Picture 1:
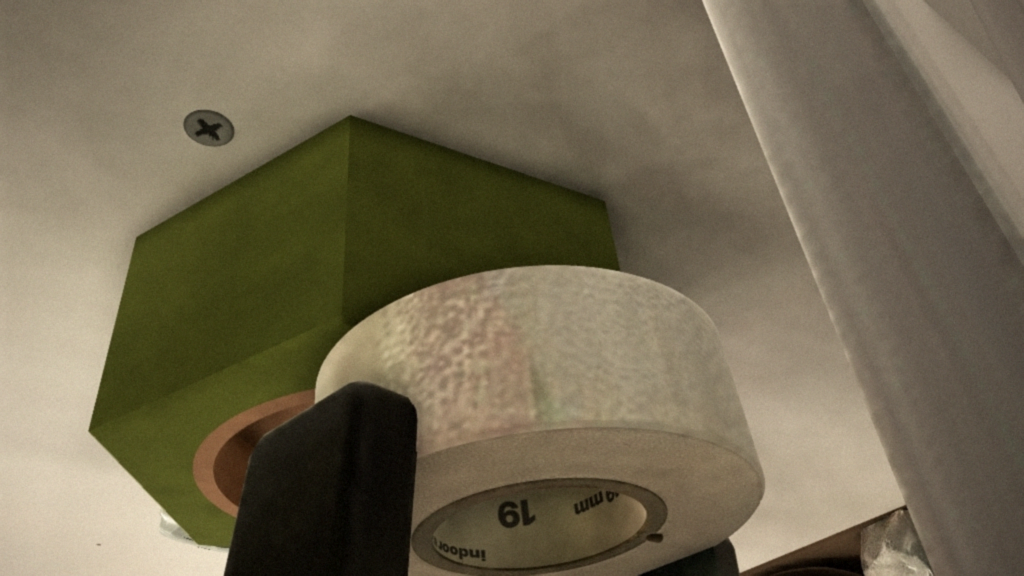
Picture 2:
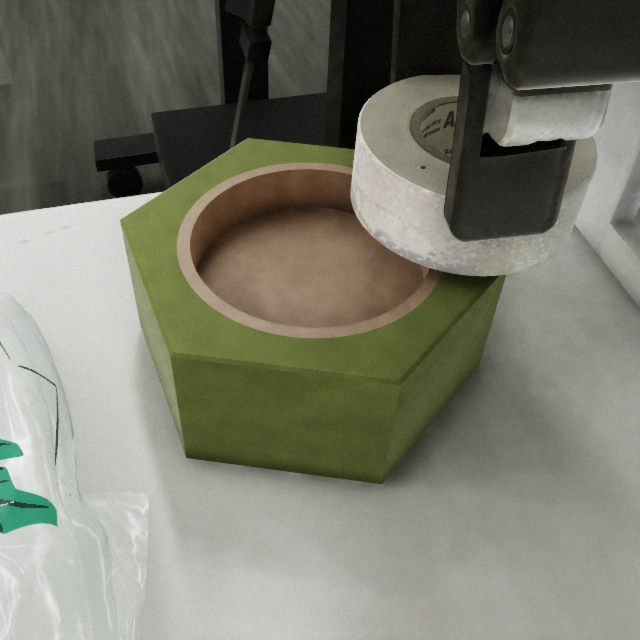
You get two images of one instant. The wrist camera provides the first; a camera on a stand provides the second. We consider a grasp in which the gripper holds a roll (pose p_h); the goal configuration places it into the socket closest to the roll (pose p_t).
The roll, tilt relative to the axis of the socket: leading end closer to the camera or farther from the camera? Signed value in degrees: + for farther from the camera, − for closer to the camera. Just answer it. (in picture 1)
1
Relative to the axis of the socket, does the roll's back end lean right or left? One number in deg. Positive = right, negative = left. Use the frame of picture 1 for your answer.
1
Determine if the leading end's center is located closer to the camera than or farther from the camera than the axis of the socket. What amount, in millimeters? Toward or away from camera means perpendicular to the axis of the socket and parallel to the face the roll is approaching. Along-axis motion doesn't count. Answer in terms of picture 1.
32.7 mm closer
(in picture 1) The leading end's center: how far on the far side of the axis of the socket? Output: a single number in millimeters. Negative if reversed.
-32.7
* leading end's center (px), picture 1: (521, 390)
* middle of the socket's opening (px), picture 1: (392, 476)
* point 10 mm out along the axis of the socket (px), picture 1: (392, 534)
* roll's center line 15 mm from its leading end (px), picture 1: (535, 494)
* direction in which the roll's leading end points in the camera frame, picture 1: [-0.11, -0.79, 0.60]
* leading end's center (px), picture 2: (460, 201)
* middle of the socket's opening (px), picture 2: (311, 239)
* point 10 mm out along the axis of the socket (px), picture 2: (313, 206)
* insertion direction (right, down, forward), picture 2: [-0.04, 0.69, 0.72]
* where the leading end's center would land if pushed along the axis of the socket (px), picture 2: (458, 213)
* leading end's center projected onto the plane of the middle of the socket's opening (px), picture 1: (519, 368)
